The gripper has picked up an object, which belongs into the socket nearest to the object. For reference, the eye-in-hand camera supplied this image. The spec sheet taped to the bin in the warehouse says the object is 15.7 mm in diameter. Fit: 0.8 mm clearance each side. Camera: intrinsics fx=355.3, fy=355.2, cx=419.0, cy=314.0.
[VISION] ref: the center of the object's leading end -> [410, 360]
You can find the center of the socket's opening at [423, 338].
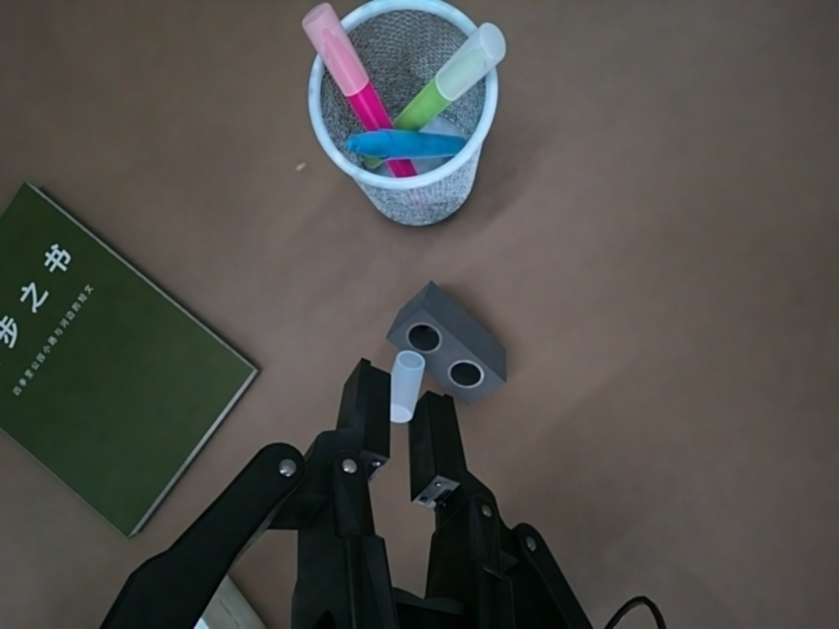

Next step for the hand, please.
Swing the object's back end 3° left and 10° to the near side, pivoting on its leading end. Move the object 2.8 mm right and 6.6 mm to the near side. Then slide it straight in.
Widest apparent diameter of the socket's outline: 32 px
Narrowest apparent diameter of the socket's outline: 25 px
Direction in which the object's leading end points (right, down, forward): [0.19, -0.66, 0.73]
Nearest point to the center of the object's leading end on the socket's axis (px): [418, 353]
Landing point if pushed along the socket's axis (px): [416, 345]
